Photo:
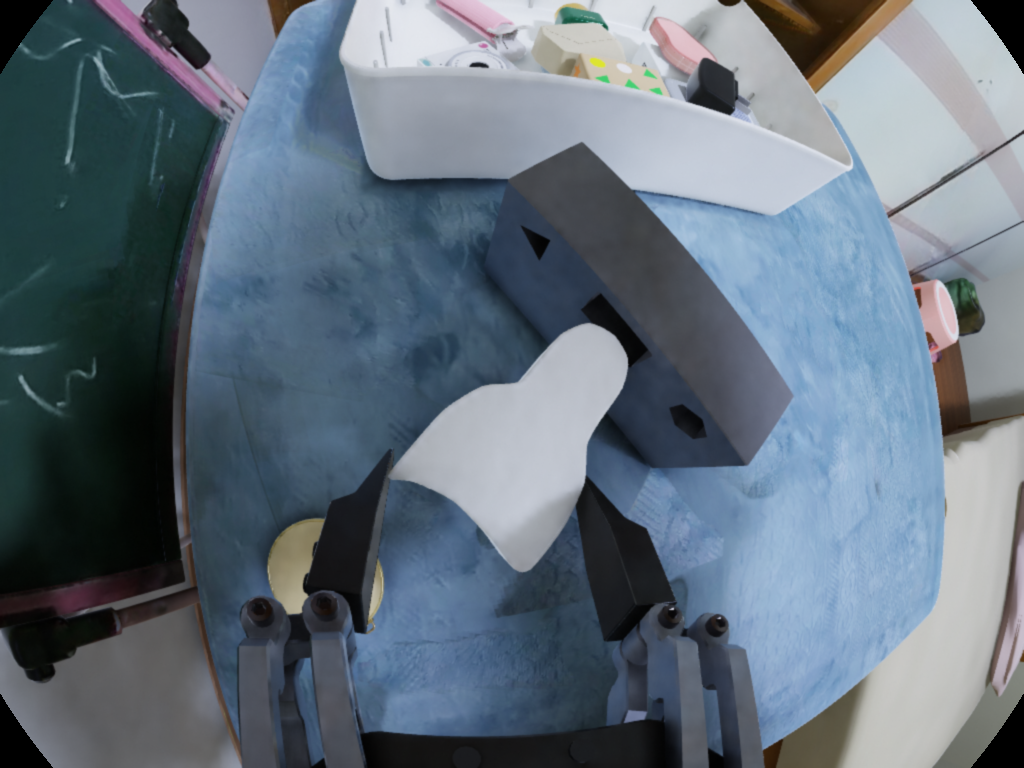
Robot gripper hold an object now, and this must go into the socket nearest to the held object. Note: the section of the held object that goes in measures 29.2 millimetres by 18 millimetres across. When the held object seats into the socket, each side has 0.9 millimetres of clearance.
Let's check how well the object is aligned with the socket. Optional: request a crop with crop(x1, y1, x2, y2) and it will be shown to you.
crop(380, 250, 750, 620)
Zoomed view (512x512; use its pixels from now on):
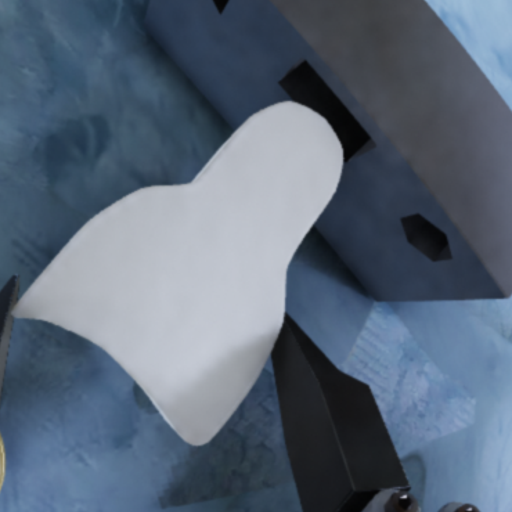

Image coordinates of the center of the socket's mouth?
(325,112)

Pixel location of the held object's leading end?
(310,126)

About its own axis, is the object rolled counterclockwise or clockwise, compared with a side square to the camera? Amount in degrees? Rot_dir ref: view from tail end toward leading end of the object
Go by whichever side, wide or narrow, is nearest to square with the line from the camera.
clockwise, 7.3°

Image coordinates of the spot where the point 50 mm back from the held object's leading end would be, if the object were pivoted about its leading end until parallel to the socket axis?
(173,246)

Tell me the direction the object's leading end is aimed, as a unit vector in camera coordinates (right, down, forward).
[0.63, -0.72, 0.30]

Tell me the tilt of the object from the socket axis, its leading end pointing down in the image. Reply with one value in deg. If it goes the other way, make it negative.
-8.4

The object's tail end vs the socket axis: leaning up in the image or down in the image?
down

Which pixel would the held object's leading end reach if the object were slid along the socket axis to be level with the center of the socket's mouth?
(326,112)

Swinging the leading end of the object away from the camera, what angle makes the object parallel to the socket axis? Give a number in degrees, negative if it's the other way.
-1.8

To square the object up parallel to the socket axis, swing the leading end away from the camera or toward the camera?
toward

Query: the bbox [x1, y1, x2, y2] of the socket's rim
[277, 56, 378, 163]
